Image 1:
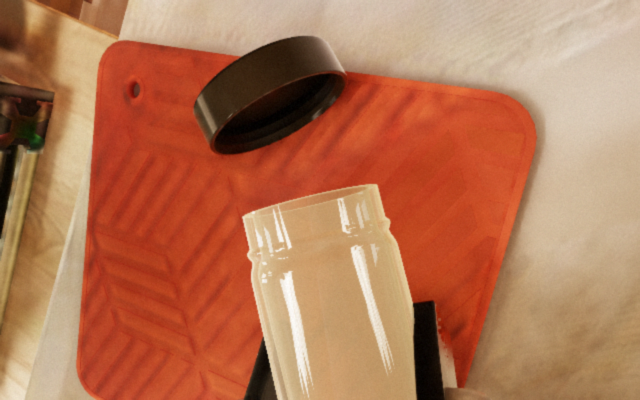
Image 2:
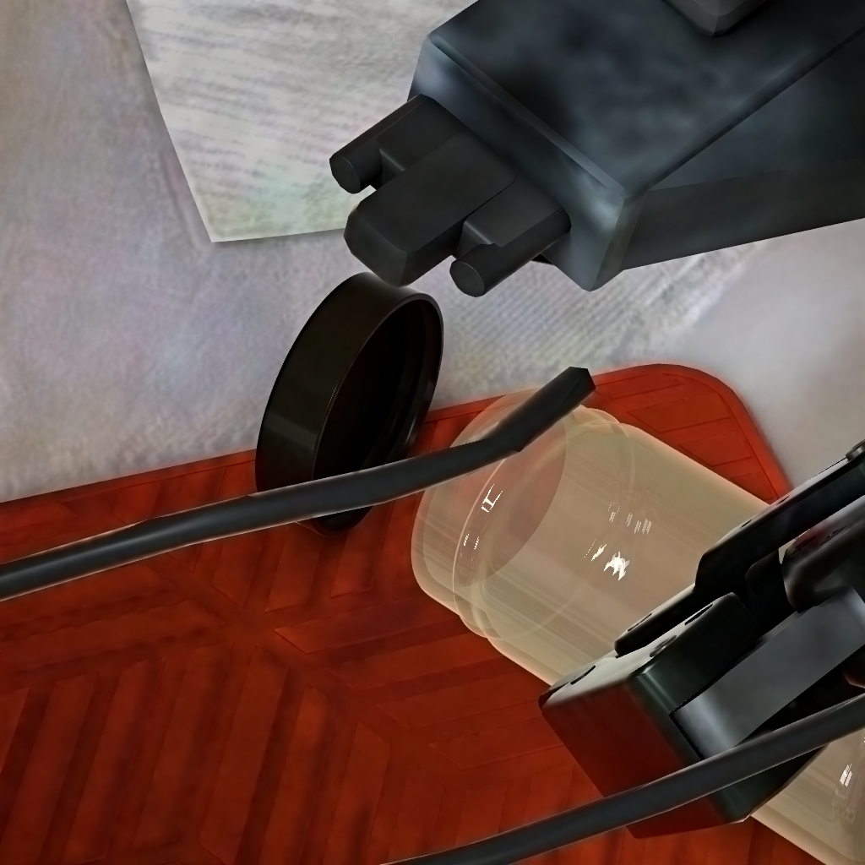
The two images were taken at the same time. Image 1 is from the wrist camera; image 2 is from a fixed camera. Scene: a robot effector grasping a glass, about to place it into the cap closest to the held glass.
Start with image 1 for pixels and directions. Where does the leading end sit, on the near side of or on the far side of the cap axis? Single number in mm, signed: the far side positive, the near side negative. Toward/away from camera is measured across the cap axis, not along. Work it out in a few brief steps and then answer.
Image 1: leading end at (310, 201), cap at (281, 117)
Image 2: leading end at (495, 494), cap at (378, 415)
Let g be the gap along the axis, d the offset away from image 1's camera, and s the offset to the right in image 1
s ≈ -4.5 mm
In image 1 it looks 27.9 mm out along the axis: 0.95 g + 0.3 d + 0.01 s = 27.9
In image 2 it looks 4.6 mm across the axis (down is positive): 0.88 d - 0.47 s = 4.6
Solving: g = 28.5 mm, d = 2.8 mm
Answer: 2.8
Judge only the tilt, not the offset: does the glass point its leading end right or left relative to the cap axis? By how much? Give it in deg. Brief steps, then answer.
Leading end at (310, 201)
50 mm back along its center line: (346, 354)
If it were straight, that would be at (384, 340)
The difference has a component of 39.6 px left
At about 3.15 px/mm, that's 39.6 / 3.15 = 12.6 mm
Its tail end leans asin(12.6 / 50) = 15° that way, so its leading end points right
Answer: right, 15°
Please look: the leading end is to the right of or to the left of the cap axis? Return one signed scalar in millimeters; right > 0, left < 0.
-4.5
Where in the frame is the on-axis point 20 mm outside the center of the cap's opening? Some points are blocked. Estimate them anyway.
(310, 171)
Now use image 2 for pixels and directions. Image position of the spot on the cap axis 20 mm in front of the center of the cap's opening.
(470, 456)
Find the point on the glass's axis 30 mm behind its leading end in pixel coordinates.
(616, 569)
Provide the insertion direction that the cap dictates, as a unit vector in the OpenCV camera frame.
[-0.86, -0.38, 0.34]
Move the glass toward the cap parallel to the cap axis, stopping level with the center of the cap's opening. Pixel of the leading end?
(363, 436)
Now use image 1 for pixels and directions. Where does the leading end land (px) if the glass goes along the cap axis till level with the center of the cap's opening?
(270, 126)
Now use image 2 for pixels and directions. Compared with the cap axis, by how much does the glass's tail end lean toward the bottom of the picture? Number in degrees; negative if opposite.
7
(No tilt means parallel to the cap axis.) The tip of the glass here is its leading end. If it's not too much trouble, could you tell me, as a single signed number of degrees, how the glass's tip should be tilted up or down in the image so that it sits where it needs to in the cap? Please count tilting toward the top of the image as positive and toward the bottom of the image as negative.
-7°
